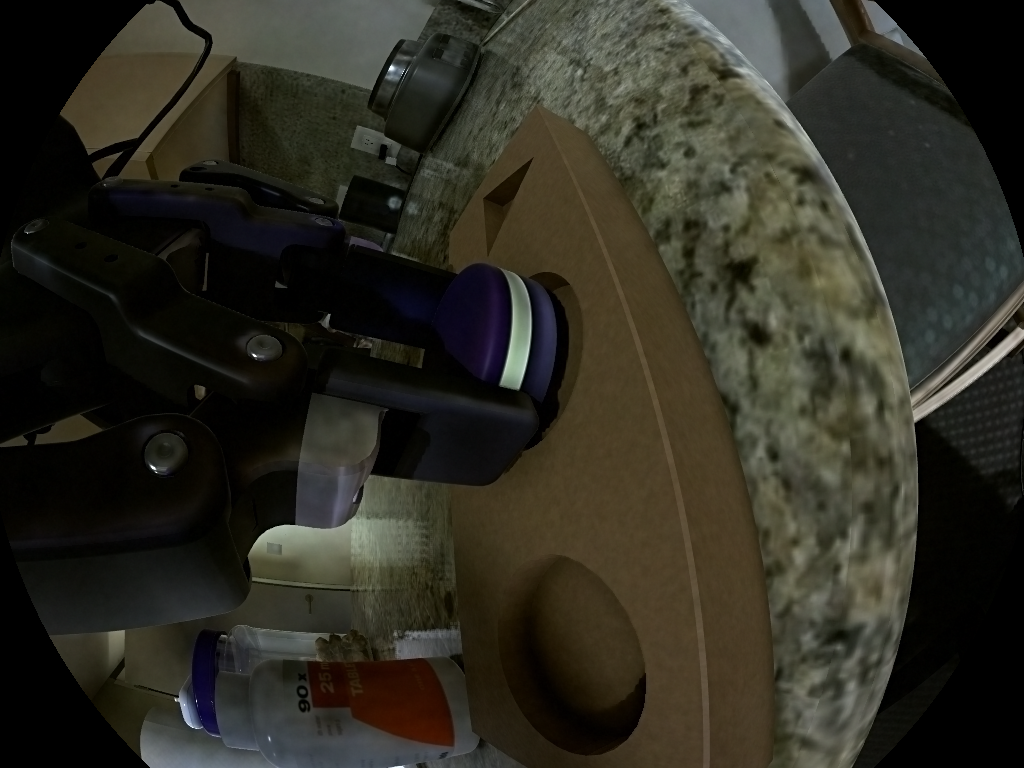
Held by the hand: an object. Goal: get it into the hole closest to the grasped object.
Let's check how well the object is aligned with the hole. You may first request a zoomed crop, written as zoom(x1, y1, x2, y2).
zoom(360, 230, 690, 560)
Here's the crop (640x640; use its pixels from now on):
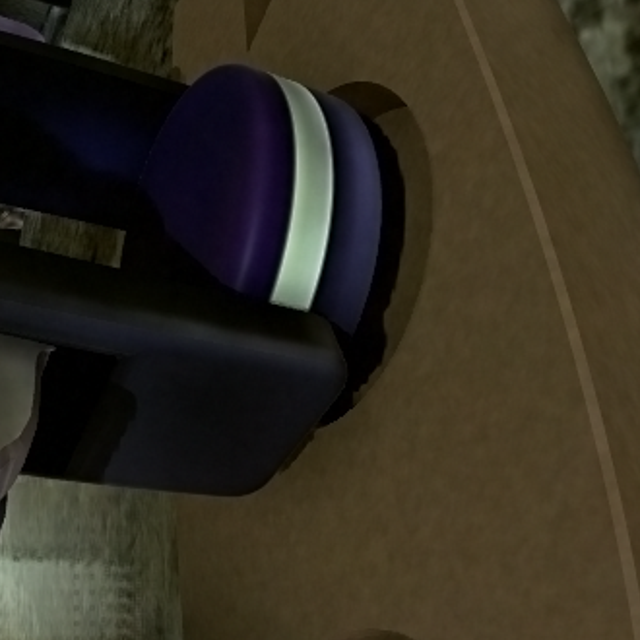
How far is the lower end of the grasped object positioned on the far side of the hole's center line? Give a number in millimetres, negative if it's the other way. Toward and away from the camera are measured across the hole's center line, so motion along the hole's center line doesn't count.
+6
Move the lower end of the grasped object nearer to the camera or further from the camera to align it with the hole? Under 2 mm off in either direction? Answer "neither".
Nearer
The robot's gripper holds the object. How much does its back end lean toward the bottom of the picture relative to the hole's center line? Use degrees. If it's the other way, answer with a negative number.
0
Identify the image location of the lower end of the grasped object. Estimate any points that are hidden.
(280, 255)
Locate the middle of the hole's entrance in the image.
(311, 251)
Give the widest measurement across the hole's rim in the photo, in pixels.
357
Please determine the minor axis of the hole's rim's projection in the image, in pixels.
188
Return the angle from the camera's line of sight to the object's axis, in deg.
62
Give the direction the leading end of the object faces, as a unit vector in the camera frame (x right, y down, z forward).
[0.85, 0.18, 0.50]
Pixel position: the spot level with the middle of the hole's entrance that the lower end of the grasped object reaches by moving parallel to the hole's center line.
(284, 256)
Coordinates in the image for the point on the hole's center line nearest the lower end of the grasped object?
(307, 250)
